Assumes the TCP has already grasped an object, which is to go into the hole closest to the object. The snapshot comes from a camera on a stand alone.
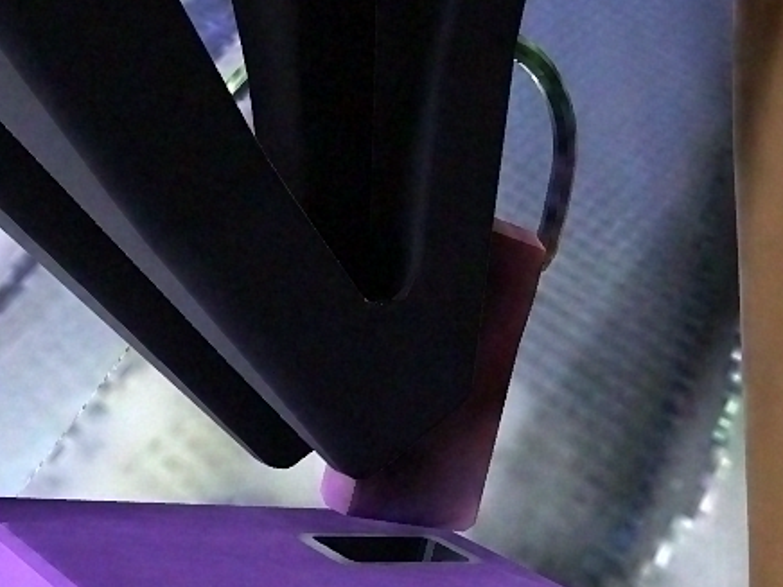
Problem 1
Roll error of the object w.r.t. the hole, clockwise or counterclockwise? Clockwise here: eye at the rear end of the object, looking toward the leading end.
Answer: Clockwise
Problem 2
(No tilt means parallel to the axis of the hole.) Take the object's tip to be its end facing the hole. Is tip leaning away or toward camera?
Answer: toward
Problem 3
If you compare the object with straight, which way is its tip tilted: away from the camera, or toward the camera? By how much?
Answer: Toward the camera, 4 degrees
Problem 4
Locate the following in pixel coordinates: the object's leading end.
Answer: x=396, y=518
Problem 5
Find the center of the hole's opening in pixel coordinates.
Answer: x=394, y=548
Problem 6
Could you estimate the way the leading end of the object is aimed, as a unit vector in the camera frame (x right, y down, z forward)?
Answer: [-0.26, 0.96, -0.10]
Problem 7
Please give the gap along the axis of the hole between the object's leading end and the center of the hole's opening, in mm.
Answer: 2.7
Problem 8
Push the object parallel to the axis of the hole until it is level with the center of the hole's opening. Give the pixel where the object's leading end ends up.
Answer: x=388, y=547
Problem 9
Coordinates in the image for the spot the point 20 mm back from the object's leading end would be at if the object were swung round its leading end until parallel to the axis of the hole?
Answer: x=453, y=306
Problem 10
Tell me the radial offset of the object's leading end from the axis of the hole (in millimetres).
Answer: 0.5
